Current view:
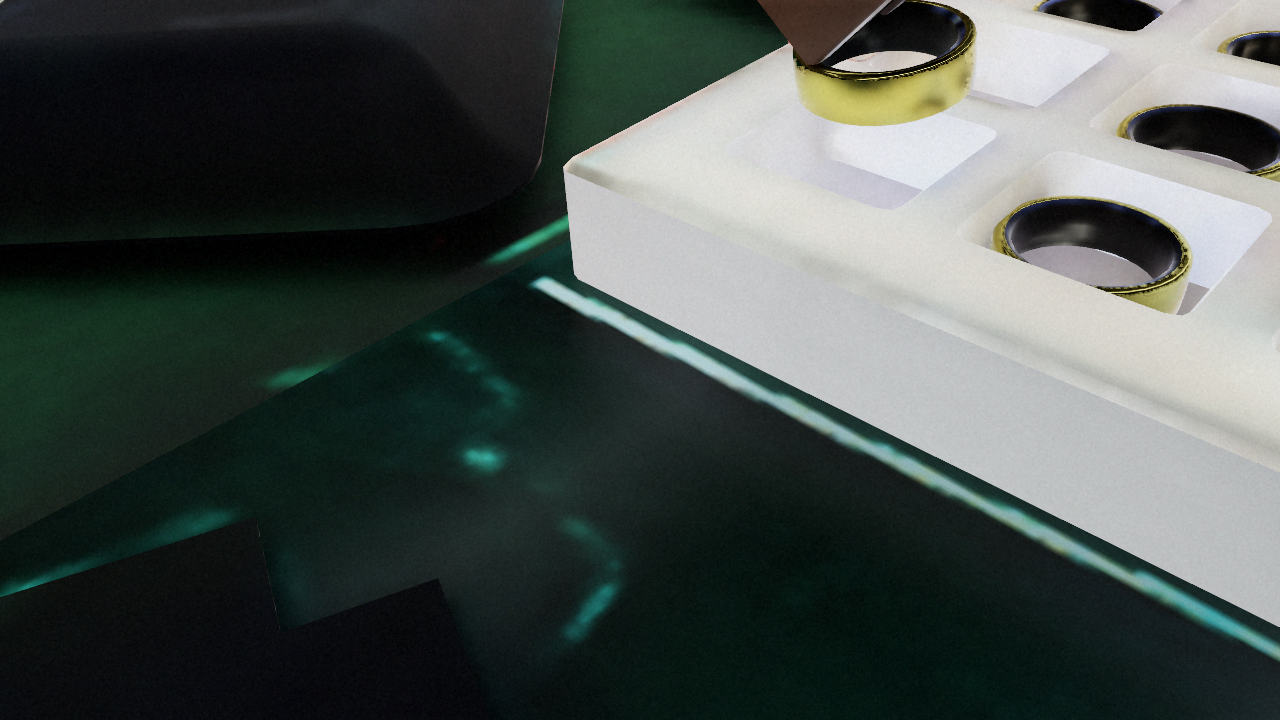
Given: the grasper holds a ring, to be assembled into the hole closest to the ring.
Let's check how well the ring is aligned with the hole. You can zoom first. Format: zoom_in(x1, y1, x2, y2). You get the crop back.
zoom_in(640, 0, 1110, 470)
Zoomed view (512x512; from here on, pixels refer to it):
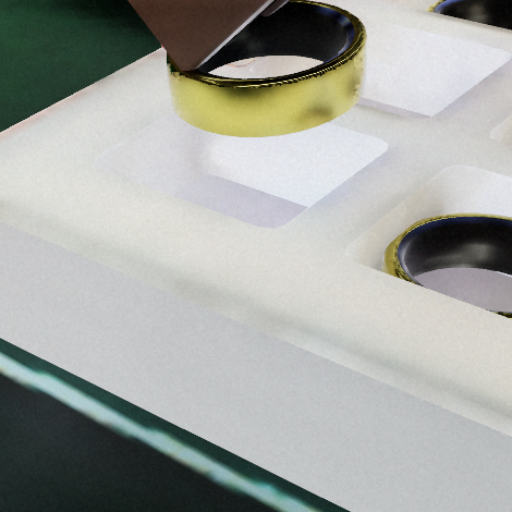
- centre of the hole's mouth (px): (239, 153)
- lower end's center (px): (266, 93)
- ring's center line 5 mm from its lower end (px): (265, 55)
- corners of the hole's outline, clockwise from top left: (87, 163), (211, 90), (392, 143), (274, 231)
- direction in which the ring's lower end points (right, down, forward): [0.17, 0.76, 0.63]
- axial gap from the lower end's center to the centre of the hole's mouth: 7 mm
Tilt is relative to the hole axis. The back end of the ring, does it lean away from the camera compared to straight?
No
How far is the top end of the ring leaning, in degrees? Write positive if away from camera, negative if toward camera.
-3°
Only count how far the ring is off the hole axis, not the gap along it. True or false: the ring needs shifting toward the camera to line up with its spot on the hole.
True
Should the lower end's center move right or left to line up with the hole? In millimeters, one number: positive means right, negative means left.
-3
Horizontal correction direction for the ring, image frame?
left
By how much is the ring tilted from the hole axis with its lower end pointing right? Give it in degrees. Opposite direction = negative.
7
